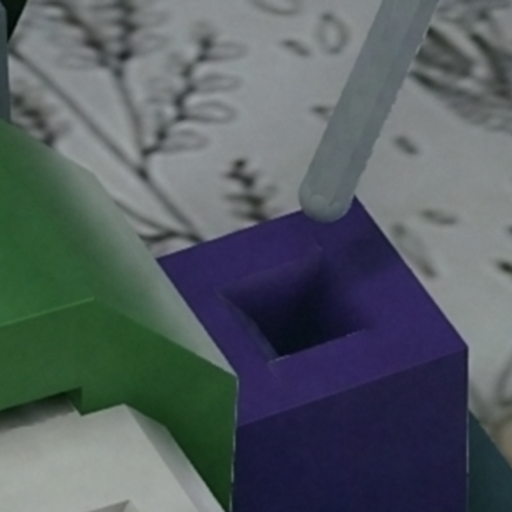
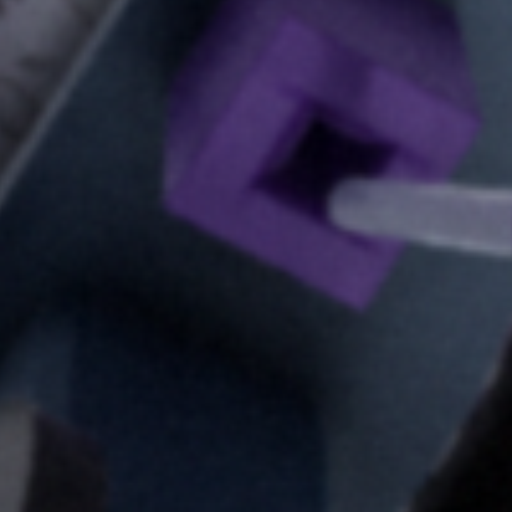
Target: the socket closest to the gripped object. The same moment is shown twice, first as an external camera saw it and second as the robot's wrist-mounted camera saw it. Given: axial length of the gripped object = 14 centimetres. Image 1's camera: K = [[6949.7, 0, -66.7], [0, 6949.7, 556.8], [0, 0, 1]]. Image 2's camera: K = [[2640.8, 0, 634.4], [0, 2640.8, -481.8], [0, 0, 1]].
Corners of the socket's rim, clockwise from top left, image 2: (307, 99), (394, 146), (341, 229), (254, 183)
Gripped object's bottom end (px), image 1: (315, 217)
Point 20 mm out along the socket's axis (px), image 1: (293, 156)
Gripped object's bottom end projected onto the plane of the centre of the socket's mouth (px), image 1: (316, 308)
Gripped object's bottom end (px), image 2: (347, 203)
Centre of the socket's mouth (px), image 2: (324, 164)

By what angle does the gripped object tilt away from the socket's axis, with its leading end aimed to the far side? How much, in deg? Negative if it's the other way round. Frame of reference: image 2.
21

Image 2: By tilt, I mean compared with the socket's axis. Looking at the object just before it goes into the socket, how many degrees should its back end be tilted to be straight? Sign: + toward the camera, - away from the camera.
-21°
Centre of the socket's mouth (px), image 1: (294, 306)
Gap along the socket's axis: 12 mm
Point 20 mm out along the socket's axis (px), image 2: (332, 243)
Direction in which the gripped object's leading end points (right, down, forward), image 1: [-0.33, 0.79, 0.52]

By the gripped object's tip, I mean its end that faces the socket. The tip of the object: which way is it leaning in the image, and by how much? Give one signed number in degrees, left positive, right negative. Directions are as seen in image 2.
14°

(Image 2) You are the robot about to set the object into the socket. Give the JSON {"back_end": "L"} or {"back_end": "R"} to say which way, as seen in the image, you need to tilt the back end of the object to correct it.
{"back_end": "L"}
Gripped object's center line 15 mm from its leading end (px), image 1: (370, 92)
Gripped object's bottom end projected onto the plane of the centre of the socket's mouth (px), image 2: (342, 156)
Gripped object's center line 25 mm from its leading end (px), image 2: (410, 211)

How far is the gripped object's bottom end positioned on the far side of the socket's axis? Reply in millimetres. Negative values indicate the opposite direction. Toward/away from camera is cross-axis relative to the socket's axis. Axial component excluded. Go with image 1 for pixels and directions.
0

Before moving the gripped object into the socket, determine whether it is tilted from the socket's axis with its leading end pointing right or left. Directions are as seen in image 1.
Left
